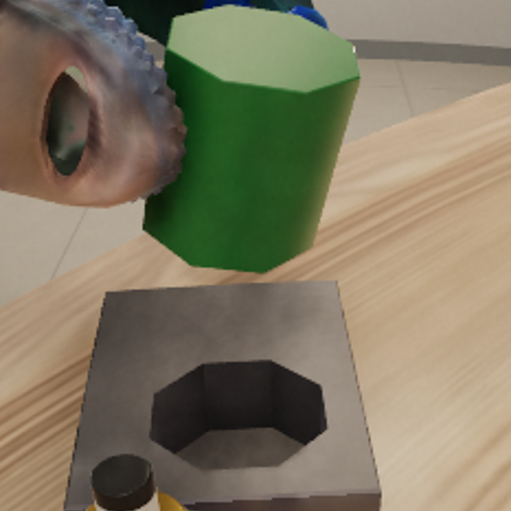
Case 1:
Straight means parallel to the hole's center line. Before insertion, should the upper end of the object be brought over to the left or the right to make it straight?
left

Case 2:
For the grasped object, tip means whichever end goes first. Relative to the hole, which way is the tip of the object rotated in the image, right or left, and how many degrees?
Left, 10 degrees

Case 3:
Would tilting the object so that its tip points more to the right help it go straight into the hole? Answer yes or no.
yes

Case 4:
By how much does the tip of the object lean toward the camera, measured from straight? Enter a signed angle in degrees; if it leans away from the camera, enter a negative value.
-11°
